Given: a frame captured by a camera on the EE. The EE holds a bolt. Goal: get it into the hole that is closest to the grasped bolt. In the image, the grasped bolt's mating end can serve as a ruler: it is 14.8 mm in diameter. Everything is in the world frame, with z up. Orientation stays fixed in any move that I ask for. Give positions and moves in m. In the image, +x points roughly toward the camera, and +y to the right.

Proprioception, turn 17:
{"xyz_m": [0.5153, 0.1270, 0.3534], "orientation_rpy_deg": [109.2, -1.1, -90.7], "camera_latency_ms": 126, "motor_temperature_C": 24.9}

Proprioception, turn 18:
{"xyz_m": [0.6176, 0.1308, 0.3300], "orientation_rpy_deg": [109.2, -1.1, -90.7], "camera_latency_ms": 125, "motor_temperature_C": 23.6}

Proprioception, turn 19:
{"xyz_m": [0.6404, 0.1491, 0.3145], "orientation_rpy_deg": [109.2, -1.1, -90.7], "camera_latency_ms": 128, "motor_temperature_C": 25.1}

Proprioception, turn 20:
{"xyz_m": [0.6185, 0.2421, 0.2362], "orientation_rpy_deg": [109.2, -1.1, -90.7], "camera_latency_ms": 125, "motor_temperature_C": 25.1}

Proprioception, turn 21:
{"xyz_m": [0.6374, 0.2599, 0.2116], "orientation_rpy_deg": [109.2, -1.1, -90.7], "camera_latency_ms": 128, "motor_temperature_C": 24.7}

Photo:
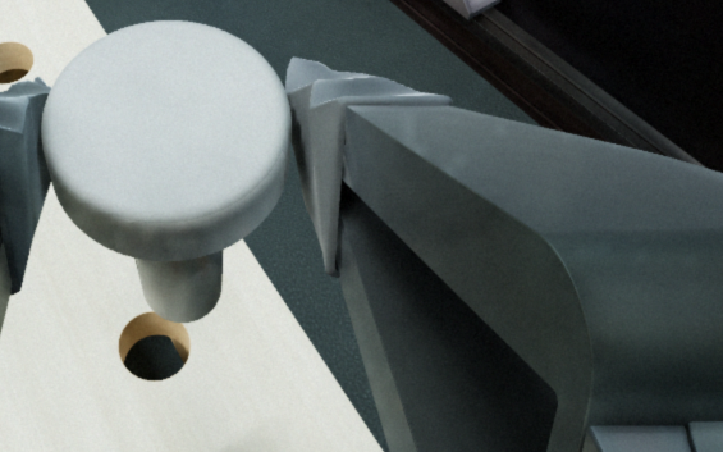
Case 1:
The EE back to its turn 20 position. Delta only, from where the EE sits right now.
[-0.0189, -0.0178, 0.0246]

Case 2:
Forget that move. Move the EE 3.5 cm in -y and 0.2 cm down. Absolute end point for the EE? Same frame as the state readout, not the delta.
[0.6374, 0.2249, 0.2096]

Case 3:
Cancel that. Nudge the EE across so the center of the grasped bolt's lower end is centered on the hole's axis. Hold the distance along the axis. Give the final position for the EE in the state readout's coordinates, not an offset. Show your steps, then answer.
Now at [0.6374, 0.2599, 0.2116]
Move by [-0.0049, -0.0072, 0.0000]
x: 0.6374 - 0.0049 = 0.6325
y: 0.2599 - 0.0072 = 0.2527
z: 0.2116 + 0.0000 = 0.2116
Answer: [0.6325, 0.2527, 0.2116]
